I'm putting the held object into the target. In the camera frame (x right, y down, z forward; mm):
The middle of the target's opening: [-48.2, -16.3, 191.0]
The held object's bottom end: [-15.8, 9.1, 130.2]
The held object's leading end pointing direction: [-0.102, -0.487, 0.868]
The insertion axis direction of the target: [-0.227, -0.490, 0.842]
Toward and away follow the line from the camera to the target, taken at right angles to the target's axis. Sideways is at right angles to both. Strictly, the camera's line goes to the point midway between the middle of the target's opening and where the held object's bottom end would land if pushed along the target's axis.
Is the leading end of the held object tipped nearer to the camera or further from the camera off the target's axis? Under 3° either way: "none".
none

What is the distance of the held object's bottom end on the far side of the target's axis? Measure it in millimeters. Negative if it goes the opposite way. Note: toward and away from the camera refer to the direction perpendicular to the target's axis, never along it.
-8.5

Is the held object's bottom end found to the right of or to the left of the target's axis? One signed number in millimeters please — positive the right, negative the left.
16.8

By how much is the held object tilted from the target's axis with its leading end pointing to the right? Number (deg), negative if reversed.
7
